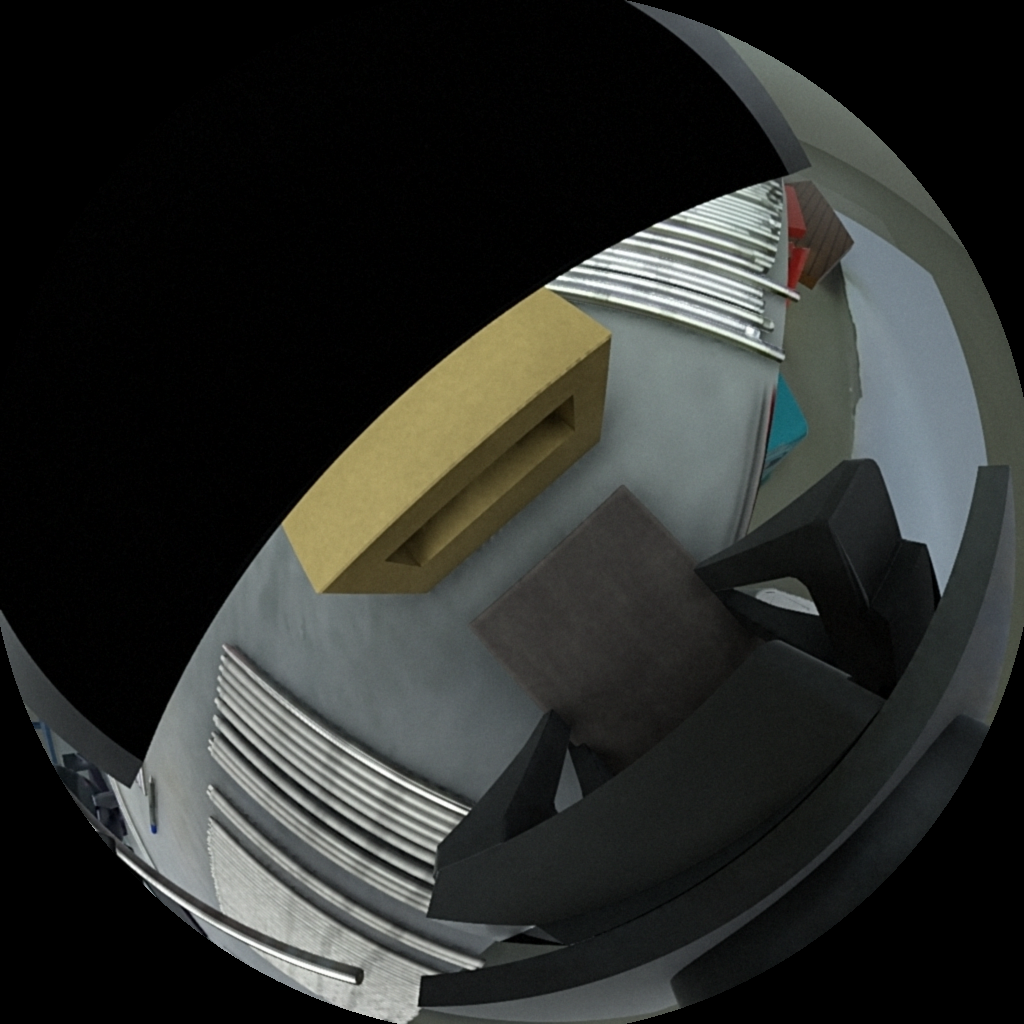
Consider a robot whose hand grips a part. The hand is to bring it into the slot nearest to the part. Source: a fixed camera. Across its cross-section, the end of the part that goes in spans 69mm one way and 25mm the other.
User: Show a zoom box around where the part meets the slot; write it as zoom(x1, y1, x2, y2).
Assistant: zoom(280, 230, 850, 800)
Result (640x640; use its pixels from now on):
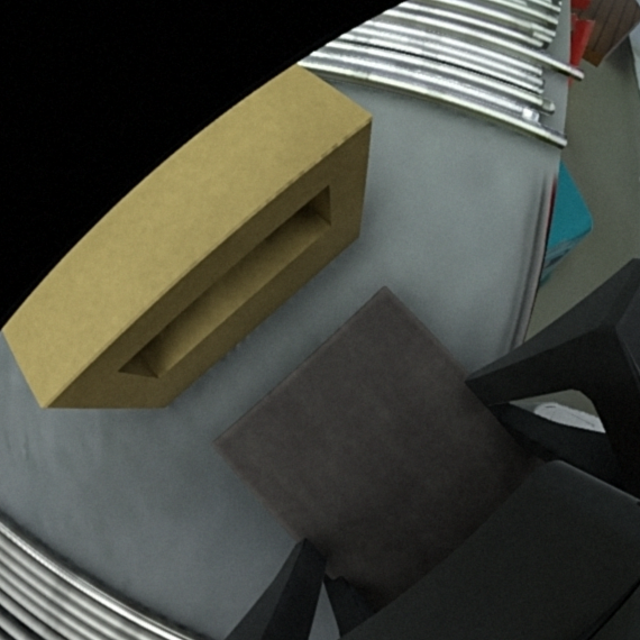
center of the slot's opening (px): [234, 290]
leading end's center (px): [301, 369]
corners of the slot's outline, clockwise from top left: [116, 371], [329, 184], [331, 226], [159, 378]
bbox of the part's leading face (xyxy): [209, 283, 385, 444]
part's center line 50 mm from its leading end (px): [408, 485]
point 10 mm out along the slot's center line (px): [258, 317]
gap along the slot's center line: 24.8 mm
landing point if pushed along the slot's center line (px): [251, 311]
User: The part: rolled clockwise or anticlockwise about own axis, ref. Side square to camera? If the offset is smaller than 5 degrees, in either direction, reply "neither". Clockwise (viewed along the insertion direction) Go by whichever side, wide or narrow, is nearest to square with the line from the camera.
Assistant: neither
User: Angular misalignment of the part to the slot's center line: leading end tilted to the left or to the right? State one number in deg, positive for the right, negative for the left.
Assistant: -1
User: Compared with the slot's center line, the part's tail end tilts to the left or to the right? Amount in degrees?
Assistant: right, 1 degree
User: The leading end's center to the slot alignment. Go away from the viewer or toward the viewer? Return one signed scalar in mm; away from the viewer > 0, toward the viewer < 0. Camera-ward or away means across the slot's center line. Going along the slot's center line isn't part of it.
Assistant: -24.9
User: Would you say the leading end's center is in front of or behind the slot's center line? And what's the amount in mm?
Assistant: behind, 24.9 mm
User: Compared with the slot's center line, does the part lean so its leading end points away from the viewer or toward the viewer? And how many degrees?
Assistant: away, 1 degree
